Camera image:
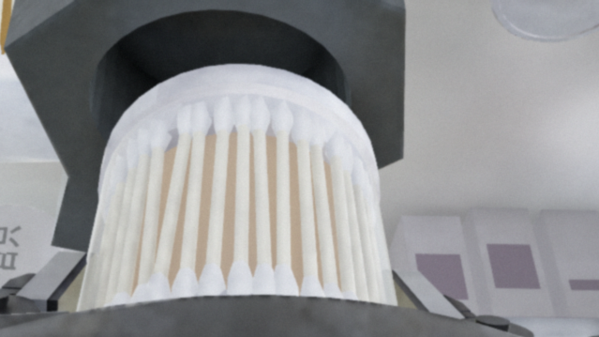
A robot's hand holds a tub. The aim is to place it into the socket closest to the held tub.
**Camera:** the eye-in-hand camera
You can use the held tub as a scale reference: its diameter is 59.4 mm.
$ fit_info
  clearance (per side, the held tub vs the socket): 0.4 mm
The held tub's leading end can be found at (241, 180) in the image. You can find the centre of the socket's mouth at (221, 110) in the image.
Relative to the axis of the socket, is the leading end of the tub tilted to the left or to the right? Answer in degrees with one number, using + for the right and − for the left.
0.8

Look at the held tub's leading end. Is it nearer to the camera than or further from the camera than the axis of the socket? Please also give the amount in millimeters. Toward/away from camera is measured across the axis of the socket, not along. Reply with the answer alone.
1 mm further

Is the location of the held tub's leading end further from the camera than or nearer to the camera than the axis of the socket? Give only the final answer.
further

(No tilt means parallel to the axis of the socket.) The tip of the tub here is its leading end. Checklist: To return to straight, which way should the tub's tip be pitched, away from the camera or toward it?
The tip should be pitched 14.1° toward the camera.

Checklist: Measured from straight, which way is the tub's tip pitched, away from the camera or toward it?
The tip is pitched 14.1° away from the camera.

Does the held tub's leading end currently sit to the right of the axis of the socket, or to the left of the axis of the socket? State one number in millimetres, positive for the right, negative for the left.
4

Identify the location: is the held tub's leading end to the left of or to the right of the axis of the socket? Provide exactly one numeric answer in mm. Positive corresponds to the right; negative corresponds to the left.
4

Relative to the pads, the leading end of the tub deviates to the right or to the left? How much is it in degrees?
1.2° left
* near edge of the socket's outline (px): (220, 9)
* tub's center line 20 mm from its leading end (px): (240, 241)
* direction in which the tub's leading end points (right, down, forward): [-0.05, -0.64, 0.77]
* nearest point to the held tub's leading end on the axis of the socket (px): (220, 177)
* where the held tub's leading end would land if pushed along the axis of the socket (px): (240, 113)
